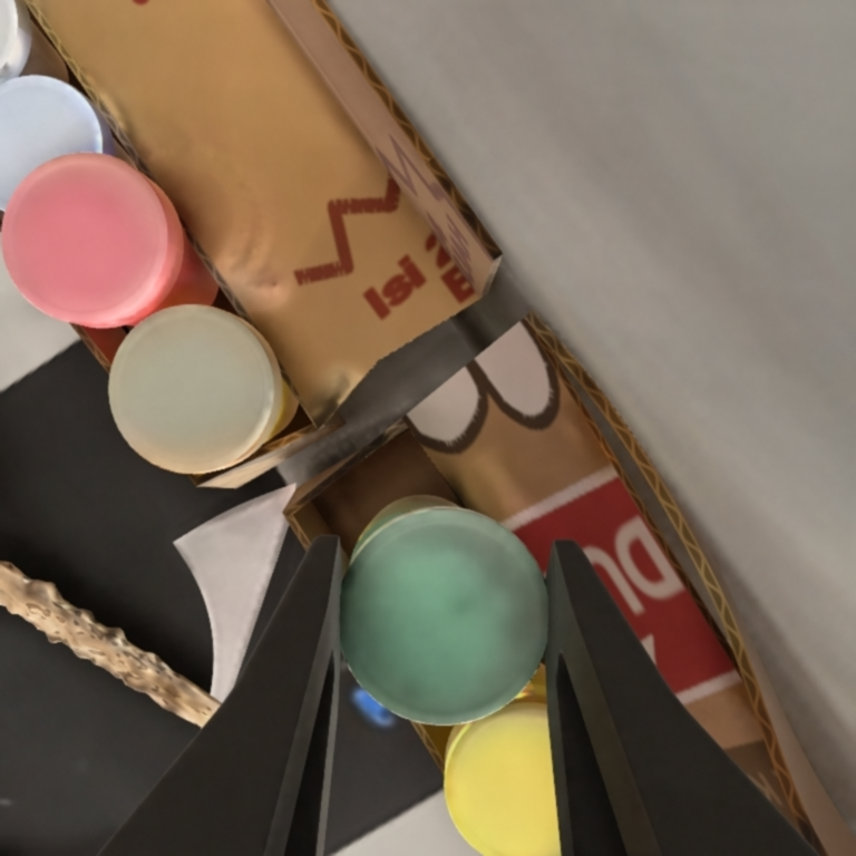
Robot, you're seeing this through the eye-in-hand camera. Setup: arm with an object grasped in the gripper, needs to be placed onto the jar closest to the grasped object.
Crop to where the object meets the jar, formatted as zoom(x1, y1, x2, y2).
zoom(180, 380, 560, 760)
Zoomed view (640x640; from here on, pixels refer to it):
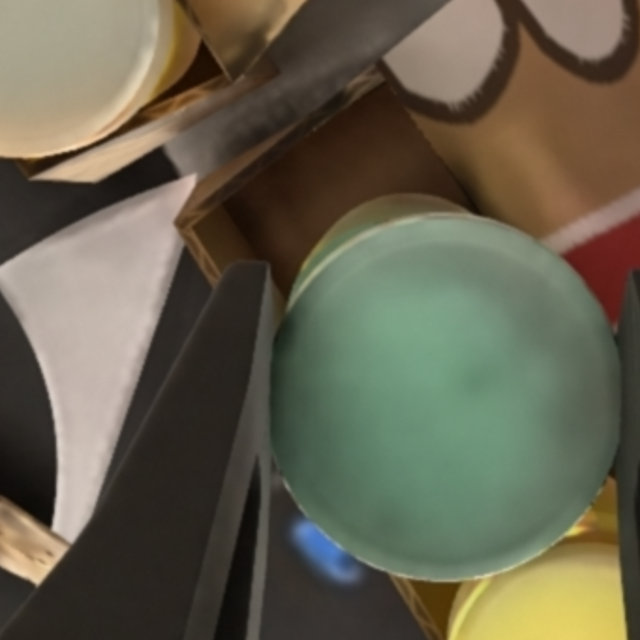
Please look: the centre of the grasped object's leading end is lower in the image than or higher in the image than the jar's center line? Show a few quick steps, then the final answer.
Leading end at [441, 383], jar at [400, 337]
Gap along the axis ≈ 25.9 mm
Pushed straight on, it lands at [445, 330]
Its miss has a component of 6.7 px up in the image
Scale that way ≈ 9.33 px/mm
Offset = 6.7 / 9.33 = 0.7 mm
So: Higher
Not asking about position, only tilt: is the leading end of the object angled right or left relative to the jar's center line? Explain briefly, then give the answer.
Leading end at [441, 383]
10 mm back along its center line: [446, 400]
If it were straight, that would be at [439, 409]
The difference has a component of 7.0 px right
At about 12.04 px/mm, that's 7.0 / 12.04 = 0.6 mm
Its tail end leans asin(0.6 / 10) = 3° that way, so its leading end points left
So: Left
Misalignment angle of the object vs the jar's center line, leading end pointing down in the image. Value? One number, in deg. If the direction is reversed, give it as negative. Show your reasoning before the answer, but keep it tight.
Leading end at [441, 383]
10 mm back along its center line: [446, 400]
If it were straight, that would be at [439, 409]
The difference has a component of 8.0 px up in the image
At about 12.0 px/mm, that's 8.0 / 12.0 = 0.7 mm
Its tail end leans asin(0.7 / 10) = 4° that way, so its leading end points down in the image
So: +4
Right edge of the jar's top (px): [519, 337]
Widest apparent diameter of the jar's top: 237 px
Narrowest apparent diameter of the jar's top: 233 px
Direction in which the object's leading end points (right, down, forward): [-0.03, 0.05, 1.00]
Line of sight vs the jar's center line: 11 degrees
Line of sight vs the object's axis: 9 degrees
